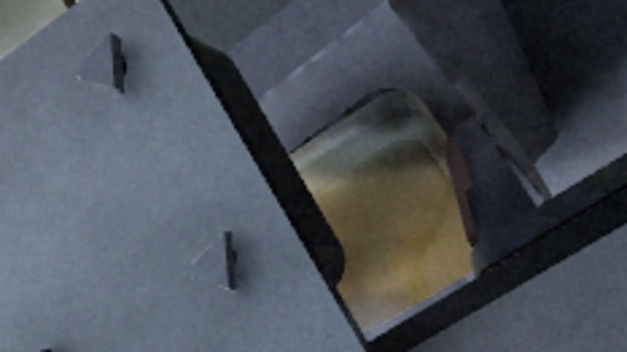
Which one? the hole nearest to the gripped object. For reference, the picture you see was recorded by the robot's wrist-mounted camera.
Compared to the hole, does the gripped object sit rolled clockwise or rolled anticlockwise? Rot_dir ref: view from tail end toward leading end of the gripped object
Clockwise

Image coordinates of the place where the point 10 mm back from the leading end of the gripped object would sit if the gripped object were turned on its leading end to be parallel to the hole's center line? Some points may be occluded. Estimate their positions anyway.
(384, 231)

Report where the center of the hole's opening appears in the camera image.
(369, 201)

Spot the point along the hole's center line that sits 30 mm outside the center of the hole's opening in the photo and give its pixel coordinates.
(398, 302)

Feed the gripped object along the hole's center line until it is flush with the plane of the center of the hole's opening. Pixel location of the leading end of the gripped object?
(371, 190)

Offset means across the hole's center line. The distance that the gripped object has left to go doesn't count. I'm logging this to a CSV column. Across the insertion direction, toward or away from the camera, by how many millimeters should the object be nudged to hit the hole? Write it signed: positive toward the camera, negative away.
-2.2

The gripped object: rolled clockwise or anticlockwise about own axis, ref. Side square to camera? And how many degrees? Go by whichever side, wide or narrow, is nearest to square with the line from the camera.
19° anticlockwise

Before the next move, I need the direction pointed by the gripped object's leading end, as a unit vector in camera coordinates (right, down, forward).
[-0.06, -0.51, 0.86]

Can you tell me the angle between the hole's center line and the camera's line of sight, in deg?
33

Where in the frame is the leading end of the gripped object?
(374, 200)

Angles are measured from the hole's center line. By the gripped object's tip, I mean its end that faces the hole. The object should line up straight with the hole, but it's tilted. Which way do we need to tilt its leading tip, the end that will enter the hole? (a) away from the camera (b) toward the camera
b

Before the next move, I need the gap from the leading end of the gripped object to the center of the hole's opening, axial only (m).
0.0034
